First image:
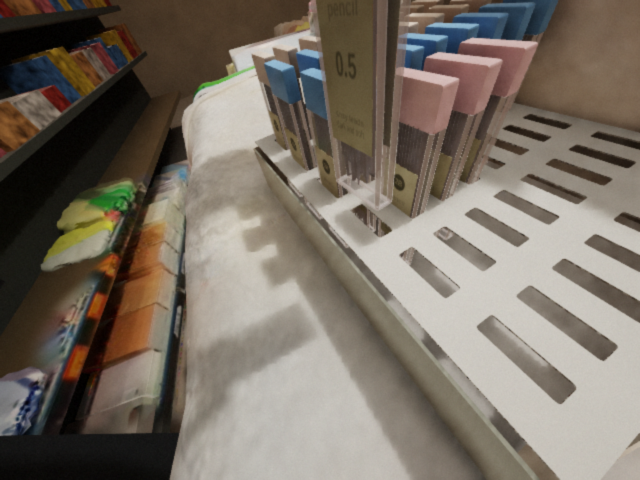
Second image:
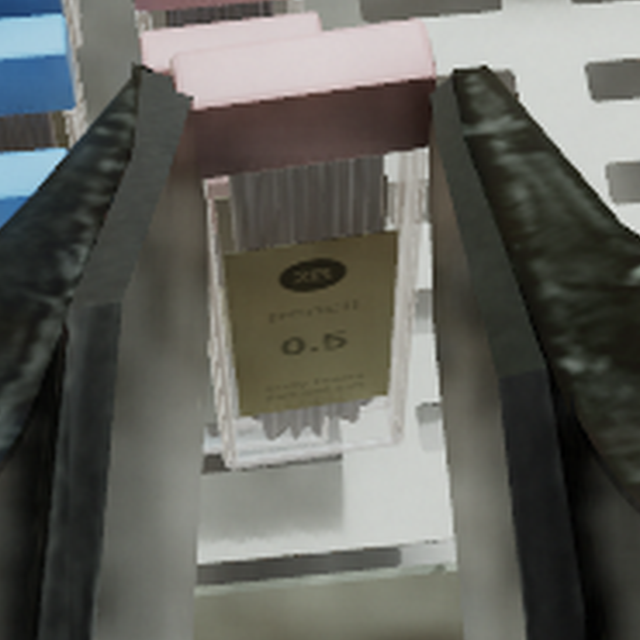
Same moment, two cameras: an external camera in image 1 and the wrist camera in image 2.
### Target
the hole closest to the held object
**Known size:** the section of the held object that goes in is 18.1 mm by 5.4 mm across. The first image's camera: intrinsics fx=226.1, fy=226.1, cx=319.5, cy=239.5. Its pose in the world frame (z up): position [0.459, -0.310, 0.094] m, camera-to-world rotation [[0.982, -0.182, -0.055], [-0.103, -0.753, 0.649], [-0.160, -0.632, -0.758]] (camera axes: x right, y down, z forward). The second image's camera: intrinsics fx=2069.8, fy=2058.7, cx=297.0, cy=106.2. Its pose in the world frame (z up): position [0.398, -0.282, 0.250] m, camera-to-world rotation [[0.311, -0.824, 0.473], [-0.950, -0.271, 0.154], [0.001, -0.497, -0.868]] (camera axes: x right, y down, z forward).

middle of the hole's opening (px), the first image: (370, 219)
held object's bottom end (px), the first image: (361, 192)
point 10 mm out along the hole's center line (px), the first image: (370, 198)
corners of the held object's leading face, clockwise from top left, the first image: (335, 182), (349, 174), (392, 203), (376, 213)
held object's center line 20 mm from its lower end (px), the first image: (358, 116)
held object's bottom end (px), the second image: (311, 435)
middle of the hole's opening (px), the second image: (261, 443)
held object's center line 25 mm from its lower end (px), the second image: (309, 337)
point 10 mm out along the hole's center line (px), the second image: (260, 410)
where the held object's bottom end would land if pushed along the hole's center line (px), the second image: (310, 497)
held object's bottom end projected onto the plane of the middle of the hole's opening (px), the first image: (362, 236)

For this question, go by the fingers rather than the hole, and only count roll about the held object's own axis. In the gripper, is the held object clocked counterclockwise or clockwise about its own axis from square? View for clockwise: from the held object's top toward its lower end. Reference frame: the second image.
counterclockwise

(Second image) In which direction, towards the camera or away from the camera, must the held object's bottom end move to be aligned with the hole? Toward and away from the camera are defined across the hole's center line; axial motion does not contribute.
away

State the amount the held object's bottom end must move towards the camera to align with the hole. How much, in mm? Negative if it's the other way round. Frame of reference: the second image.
-6.3

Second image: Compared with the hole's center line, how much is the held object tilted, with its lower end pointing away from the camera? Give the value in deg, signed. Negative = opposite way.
0

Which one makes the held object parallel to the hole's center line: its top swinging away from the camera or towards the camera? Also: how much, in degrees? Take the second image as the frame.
0 deg
